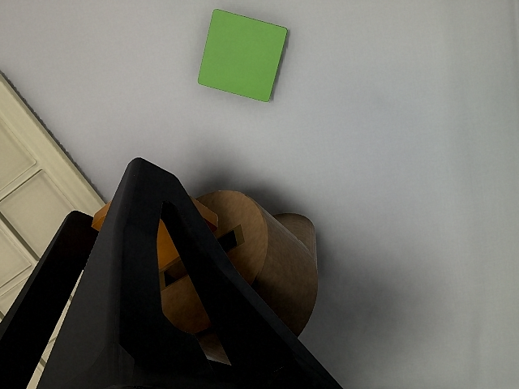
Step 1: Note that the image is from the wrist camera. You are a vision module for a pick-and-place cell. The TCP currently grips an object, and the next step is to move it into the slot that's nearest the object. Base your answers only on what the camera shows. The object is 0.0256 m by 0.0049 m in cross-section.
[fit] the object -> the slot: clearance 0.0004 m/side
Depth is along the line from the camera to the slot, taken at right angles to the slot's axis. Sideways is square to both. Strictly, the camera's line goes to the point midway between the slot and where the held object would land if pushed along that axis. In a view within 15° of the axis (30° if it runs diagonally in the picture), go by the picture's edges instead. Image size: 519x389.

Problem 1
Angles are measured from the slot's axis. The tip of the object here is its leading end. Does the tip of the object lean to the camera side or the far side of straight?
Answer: It leans to the camera side, by 12°.
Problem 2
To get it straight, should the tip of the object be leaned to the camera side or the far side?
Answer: Lean it 12° to the far side.
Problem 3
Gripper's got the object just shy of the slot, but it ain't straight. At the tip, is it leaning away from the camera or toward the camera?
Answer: Toward
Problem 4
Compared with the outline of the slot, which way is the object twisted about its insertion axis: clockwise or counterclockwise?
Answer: It's twisted clockwise.
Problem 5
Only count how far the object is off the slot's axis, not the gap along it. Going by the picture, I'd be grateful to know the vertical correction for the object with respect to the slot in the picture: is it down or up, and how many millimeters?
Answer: Down, 1.8 mm
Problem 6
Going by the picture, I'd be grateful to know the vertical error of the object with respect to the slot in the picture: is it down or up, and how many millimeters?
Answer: Up, 1.8 mm
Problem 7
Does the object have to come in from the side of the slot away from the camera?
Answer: Yes
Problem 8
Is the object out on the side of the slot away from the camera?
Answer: Yes
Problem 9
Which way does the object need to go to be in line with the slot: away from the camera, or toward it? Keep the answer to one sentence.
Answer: It needs to go toward the camera.
